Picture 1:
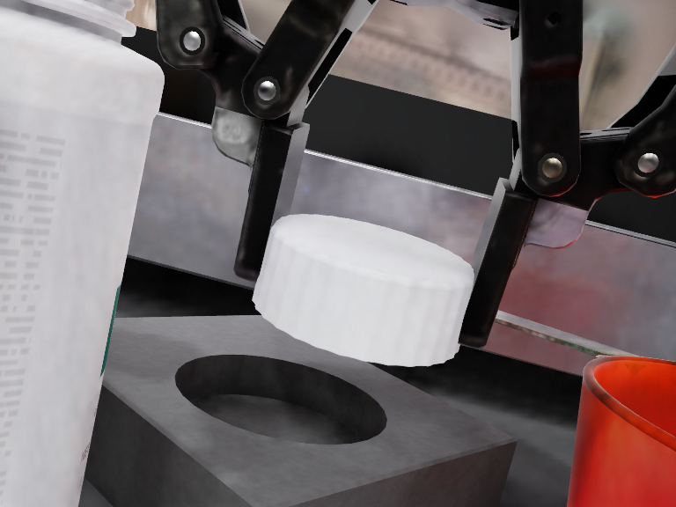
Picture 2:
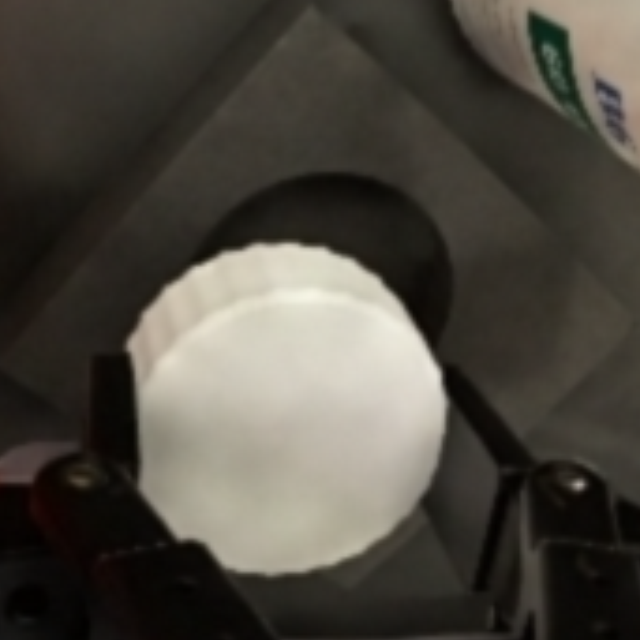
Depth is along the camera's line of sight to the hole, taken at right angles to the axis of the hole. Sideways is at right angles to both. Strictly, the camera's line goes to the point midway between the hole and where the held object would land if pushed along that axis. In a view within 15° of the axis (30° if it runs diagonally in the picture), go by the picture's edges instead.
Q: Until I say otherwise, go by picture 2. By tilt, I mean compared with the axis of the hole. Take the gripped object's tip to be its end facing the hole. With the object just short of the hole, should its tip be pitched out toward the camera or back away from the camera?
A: Out toward the camera

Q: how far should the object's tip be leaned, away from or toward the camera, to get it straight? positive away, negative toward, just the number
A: -5°

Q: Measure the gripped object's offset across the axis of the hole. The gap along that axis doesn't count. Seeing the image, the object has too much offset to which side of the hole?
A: The left

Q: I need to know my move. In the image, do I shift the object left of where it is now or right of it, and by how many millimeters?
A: Right of it, 13 mm
